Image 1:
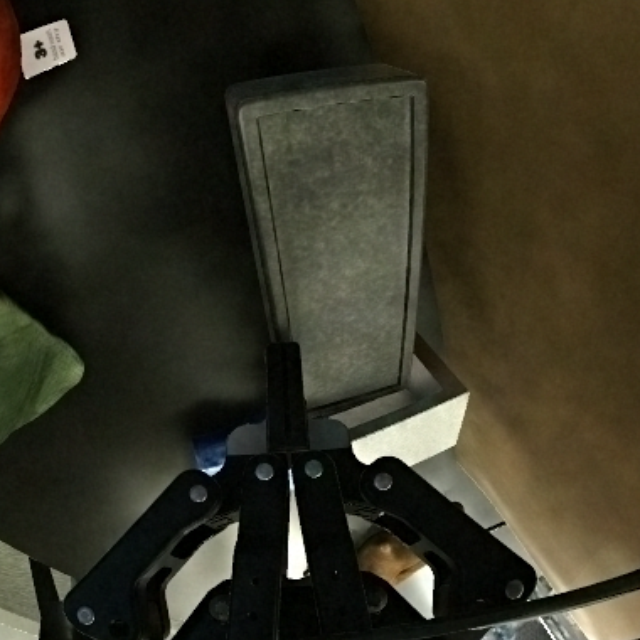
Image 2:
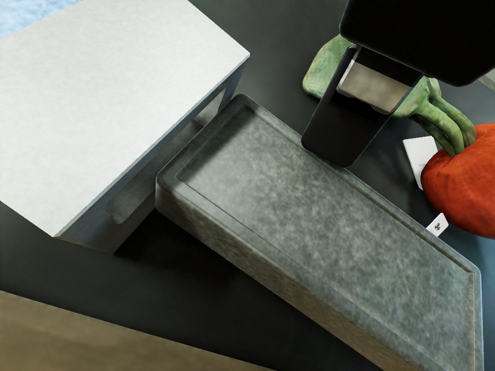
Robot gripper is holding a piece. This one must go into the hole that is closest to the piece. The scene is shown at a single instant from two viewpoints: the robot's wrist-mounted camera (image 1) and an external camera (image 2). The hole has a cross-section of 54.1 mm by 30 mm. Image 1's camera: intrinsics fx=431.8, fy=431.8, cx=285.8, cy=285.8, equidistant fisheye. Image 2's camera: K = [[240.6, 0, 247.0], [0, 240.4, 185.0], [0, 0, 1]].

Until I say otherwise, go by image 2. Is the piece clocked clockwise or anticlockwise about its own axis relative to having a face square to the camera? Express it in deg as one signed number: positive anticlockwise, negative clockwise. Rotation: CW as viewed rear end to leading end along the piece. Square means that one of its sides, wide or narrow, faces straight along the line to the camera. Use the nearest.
-32
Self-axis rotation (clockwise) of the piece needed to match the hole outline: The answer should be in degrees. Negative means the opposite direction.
-5
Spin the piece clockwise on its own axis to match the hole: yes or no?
no
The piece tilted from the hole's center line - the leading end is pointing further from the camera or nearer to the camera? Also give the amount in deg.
further, 2°
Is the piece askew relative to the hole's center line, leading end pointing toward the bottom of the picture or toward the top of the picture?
down
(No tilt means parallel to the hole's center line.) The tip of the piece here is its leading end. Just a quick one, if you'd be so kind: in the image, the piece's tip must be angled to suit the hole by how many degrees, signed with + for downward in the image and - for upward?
-2°
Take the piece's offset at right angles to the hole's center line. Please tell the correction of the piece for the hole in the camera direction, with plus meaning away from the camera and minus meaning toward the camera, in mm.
-12 mm
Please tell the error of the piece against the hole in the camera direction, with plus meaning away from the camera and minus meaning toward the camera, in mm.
+12 mm
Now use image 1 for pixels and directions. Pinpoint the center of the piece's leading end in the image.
[342, 383]
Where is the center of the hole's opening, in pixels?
[375, 388]
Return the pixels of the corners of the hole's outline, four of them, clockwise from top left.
[306, 386], [410, 349], [443, 389], [332, 434]
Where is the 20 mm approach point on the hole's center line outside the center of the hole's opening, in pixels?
[375, 356]
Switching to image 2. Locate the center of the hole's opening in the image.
[172, 157]
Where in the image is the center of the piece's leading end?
[196, 147]
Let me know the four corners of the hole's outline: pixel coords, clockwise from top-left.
[102, 207], [226, 86], [209, 130], [119, 226]
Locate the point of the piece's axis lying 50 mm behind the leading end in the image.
[296, 219]
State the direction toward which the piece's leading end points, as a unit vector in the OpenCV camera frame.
[-0.81, -0.58, -0.04]
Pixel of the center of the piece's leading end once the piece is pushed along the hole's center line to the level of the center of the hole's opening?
[191, 144]
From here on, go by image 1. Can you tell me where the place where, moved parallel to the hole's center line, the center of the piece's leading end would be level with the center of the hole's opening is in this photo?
[342, 386]
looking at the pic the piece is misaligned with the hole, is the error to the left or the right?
to the left
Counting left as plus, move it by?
-14 mm
